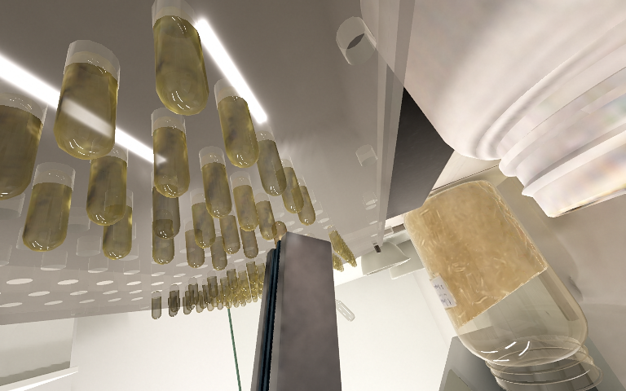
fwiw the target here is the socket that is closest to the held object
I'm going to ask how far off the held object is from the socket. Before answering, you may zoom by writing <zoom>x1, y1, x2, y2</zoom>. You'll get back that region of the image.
<zoom>220, 160, 320, 260</zoom>
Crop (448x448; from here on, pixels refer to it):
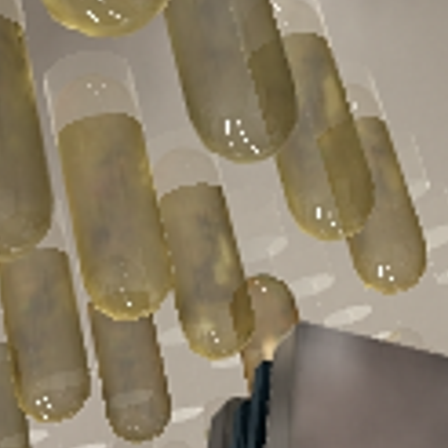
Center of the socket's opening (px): [256, 249]
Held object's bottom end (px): [256, 278]
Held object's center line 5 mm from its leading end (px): [267, 325]
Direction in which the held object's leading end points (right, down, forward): [-0.29, -0.83, 0.48]
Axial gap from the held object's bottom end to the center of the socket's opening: 4 mm
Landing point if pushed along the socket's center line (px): [245, 236]
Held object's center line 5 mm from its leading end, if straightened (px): [268, 326]
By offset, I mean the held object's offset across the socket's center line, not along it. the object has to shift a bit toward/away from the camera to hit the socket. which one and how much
away, 4 mm
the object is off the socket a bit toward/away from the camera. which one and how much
toward, 4 mm
